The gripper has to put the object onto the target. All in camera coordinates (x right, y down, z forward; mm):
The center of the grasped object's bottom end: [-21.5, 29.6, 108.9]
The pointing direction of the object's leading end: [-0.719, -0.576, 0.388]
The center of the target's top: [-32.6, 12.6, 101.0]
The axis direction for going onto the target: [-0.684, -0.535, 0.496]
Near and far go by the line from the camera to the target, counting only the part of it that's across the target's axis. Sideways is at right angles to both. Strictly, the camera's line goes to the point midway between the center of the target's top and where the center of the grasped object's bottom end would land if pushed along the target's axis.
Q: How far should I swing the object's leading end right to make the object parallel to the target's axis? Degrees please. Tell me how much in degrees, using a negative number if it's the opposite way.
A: 2
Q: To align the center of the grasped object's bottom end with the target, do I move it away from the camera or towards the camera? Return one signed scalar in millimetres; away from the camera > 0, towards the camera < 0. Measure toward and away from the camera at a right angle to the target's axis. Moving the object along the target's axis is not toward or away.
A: -17.6
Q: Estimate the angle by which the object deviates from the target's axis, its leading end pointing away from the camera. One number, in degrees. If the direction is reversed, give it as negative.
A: -7
